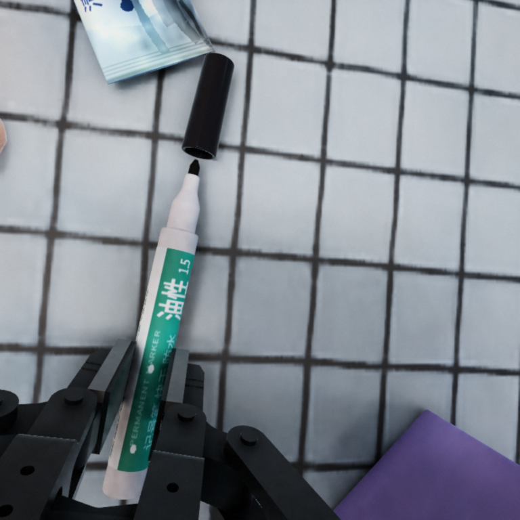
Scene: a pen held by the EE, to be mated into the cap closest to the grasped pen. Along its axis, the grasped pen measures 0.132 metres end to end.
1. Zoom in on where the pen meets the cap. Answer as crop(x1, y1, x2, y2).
crop(140, 120, 260, 240)
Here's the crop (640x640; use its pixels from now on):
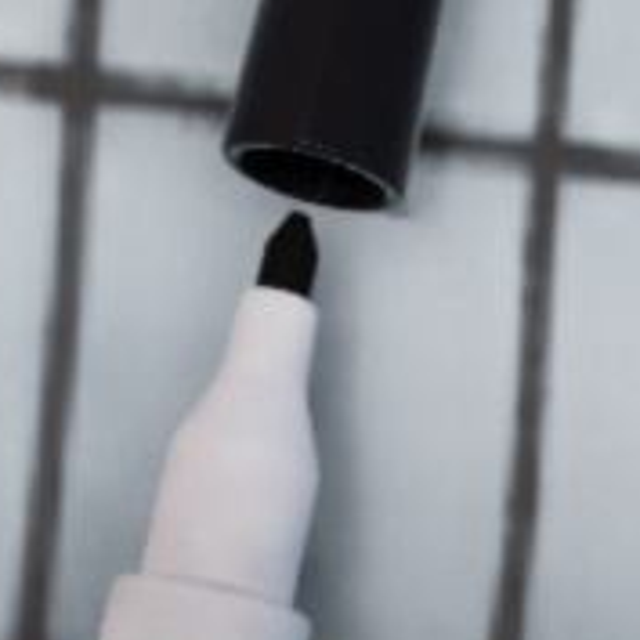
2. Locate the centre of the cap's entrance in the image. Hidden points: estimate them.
(312, 179)
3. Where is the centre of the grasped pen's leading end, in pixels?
(300, 215)
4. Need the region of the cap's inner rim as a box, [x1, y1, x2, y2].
[239, 148, 385, 207]
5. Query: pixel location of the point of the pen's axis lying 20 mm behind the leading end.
(245, 458)
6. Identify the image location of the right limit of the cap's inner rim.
(386, 199)
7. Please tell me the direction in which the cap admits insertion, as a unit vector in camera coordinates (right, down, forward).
[0.21, -0.98, 0.06]
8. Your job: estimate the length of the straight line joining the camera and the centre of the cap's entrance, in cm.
17.2 cm
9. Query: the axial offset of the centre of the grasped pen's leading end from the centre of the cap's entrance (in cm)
0.38
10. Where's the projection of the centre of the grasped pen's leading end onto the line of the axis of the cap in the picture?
(302, 225)
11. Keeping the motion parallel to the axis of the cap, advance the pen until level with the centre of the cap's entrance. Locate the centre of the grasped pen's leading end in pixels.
(310, 168)
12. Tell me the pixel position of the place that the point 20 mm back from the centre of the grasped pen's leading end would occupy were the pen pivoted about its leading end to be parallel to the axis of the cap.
(243, 462)
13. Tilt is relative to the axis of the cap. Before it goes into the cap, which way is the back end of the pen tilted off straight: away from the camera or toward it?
The back end is tilted 4° toward the camera.
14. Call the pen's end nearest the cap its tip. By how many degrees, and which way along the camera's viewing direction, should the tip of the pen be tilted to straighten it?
4° toward the camera
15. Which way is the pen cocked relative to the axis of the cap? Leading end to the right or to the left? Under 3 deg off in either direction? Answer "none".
none
